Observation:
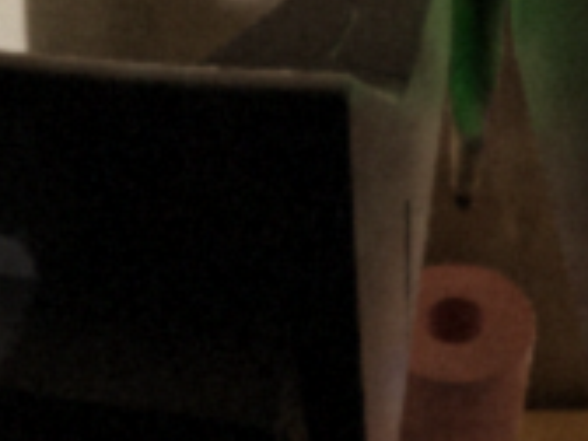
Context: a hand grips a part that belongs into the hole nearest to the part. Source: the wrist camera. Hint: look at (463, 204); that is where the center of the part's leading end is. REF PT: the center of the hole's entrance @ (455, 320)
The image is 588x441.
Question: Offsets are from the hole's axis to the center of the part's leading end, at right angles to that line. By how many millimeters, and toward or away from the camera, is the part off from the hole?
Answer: 2 mm toward the camera.
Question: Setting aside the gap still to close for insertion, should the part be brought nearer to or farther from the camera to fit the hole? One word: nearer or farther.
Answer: farther
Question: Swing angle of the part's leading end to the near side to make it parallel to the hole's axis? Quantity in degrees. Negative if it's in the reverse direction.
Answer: -1
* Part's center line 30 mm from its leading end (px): (473, 34)
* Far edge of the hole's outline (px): (456, 297)
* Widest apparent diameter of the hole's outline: 62 px
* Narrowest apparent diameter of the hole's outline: 47 px
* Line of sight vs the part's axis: 45°
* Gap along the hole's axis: 32 mm
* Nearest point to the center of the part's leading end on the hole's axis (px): (461, 192)
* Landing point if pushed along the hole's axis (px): (457, 331)
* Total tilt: 2°
